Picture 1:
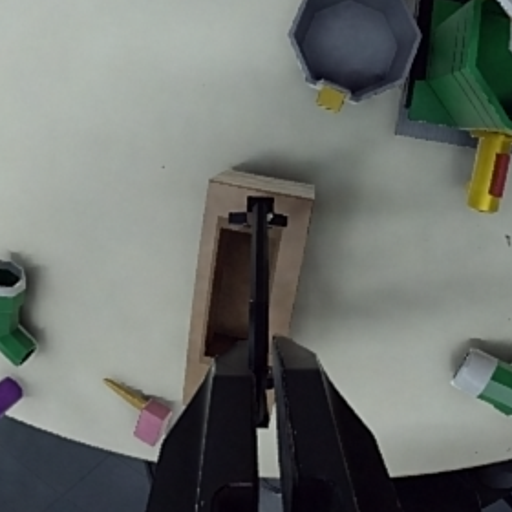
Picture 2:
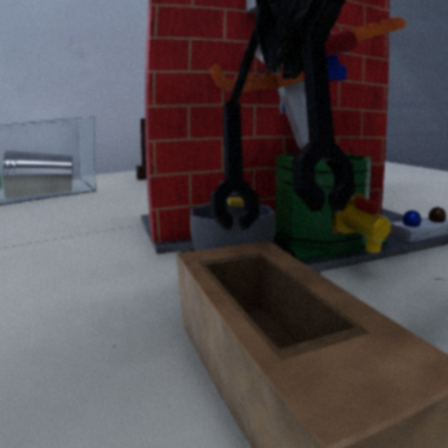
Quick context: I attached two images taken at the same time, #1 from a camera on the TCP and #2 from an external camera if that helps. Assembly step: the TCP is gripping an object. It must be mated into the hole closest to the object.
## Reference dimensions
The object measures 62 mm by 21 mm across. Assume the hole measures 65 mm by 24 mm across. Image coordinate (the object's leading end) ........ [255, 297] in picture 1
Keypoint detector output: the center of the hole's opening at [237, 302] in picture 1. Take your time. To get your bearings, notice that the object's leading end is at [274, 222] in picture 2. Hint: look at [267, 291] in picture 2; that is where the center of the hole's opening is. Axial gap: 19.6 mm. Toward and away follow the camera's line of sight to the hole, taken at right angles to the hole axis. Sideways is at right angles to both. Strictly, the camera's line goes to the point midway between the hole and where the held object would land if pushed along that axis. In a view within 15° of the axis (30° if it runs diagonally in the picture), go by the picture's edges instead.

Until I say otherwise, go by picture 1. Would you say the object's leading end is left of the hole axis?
no

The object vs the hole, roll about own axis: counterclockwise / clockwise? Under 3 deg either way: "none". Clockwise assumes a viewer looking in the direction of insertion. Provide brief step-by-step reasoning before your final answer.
Across its leading end, its midline runs from [239, 296] to [270, 298]
Matched to the hole, that would run from [240, 294] to [270, 300]
So it's rolled about 8° counterclockwise
So: counterclockwise

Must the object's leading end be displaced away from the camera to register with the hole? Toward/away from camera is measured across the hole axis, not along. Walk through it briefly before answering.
Picture 1: leading end at [255, 297], hole at [237, 302]
Picture 2: leading end at [274, 222], hole at [267, 291]
Let g be the gap along the axis, d the offset away from picture 1's camera, and s the offset to the right in picture 1
s ≈ 6.0 mm
In picture 1 it looks -4.3 mm out along the axis: 0.45 g + 0.89 d - 0.03 s = -4.3
In picture 2 it looks 24.3 mm out along the axis: 0.91 g - 0.41 d + 0.1 s = 24.3
Solving: g = 19.5 mm, d = -14.5 mm
So: yes

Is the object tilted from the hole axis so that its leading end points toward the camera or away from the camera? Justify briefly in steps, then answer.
Leading end at [255, 297]
50 mm back along its center line: [256, 313]
If it were straight, that would be at [230, 368]
The difference has a component of 54.2 px toward the camera
At about 3.07 px/mm, that's 54.2 / 3.07 = 17.7 mm
Its rear end leans asin(17.7 / 50) = 21° that way, so its leading end points away from the camera
So: away
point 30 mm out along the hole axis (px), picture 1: [223, 334]
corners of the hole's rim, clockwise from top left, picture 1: [220, 227], [276, 238], [254, 367], [203, 355]
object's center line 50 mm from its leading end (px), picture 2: [267, 91]
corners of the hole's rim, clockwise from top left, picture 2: [205, 265], [261, 256], [355, 326], [278, 349]
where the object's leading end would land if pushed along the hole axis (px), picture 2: [274, 273]
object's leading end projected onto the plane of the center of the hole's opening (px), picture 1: [261, 279]

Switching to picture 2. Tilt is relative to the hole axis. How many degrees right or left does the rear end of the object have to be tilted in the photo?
4° right.

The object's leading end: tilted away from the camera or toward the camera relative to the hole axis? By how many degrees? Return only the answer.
toward, 20 deg

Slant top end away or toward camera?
toward

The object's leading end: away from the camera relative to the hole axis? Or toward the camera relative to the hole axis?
away

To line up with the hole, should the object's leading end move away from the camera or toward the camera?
toward
